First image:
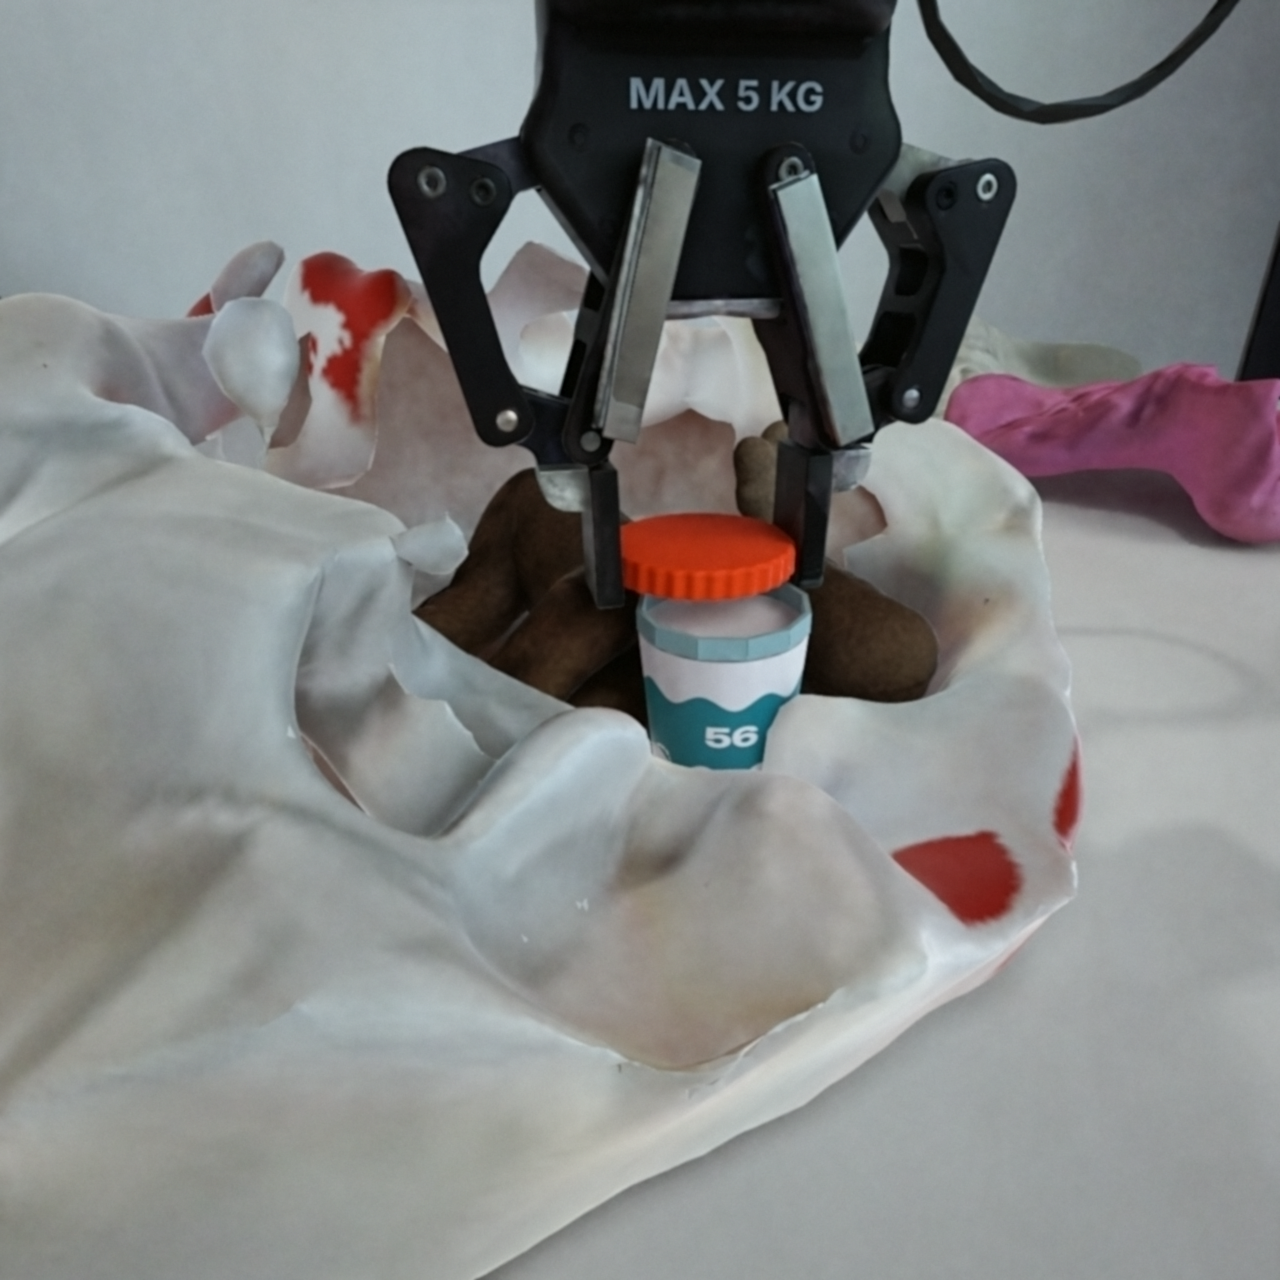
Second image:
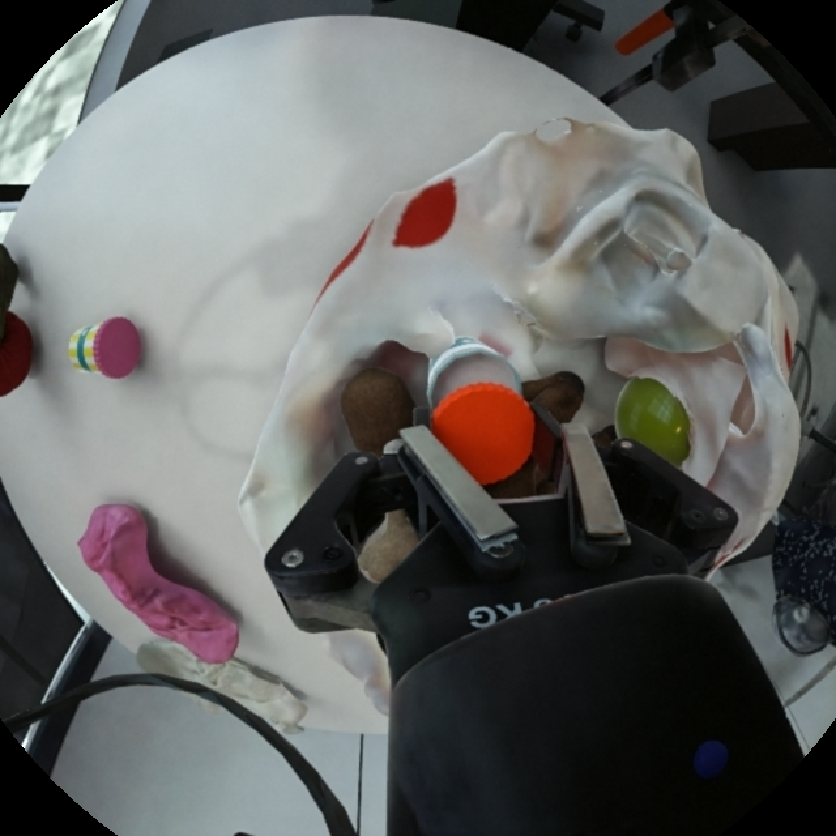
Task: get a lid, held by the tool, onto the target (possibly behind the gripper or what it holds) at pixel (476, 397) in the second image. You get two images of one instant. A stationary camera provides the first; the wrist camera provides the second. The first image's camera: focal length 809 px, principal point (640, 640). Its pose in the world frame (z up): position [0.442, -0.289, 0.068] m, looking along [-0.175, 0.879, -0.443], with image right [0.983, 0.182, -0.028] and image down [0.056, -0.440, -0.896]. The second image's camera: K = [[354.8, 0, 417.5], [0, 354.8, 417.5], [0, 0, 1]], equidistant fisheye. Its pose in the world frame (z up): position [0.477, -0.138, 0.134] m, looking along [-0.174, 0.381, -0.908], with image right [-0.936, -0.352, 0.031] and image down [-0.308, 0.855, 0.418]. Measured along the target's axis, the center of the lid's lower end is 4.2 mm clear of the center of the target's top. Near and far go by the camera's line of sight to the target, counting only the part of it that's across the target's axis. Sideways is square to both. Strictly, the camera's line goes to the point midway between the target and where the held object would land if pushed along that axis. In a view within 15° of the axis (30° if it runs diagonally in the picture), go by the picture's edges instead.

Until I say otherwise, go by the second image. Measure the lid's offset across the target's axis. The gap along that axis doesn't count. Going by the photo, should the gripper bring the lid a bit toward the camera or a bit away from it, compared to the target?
A bit toward the camera, 15.7 mm.
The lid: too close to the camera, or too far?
Too far
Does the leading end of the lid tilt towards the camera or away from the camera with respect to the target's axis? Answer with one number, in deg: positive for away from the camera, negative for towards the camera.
0
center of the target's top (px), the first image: (723, 601)
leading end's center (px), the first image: (699, 565)
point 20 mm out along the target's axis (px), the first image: (724, 528)
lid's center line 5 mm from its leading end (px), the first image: (699, 548)
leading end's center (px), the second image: (481, 432)
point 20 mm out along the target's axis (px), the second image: (485, 415)
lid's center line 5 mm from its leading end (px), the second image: (482, 437)
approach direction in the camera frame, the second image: [-0.03, -0.42, 0.91]
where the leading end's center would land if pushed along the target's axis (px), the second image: (479, 428)
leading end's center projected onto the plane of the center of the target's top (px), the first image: (698, 579)
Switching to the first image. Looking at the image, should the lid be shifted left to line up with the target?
No
